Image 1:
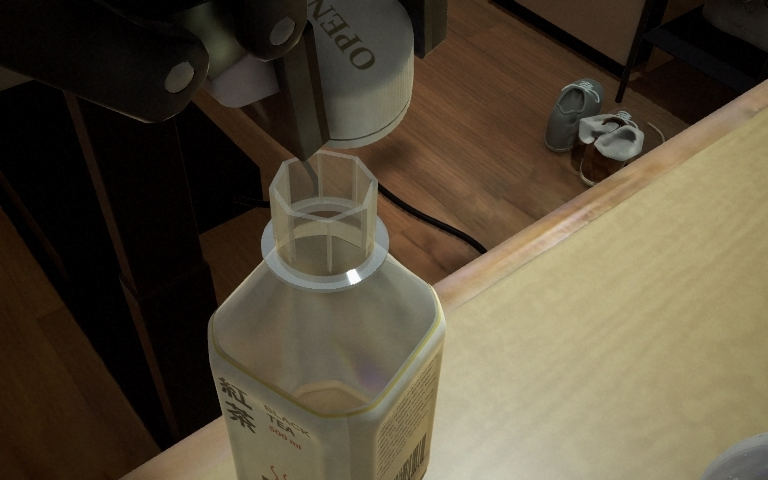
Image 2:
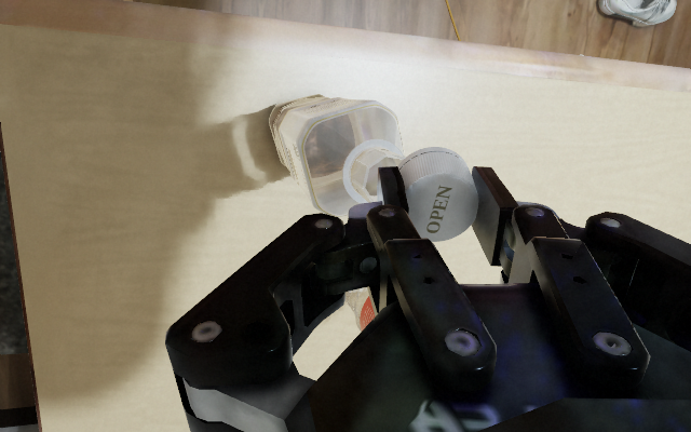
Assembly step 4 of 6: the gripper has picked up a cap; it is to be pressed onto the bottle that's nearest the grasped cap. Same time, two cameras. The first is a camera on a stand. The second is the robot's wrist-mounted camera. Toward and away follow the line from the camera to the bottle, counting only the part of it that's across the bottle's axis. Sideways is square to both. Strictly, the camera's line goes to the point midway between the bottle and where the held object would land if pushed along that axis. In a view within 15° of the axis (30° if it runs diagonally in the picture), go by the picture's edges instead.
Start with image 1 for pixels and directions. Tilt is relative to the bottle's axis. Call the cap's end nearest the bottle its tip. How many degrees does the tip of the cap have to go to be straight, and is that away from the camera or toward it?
22°, toward the camera
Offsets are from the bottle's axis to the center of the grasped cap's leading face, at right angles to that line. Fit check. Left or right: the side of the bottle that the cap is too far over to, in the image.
Right
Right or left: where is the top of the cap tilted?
left
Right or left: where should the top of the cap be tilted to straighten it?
right
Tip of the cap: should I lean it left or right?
Left.
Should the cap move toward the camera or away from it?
toward
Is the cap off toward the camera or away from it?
away
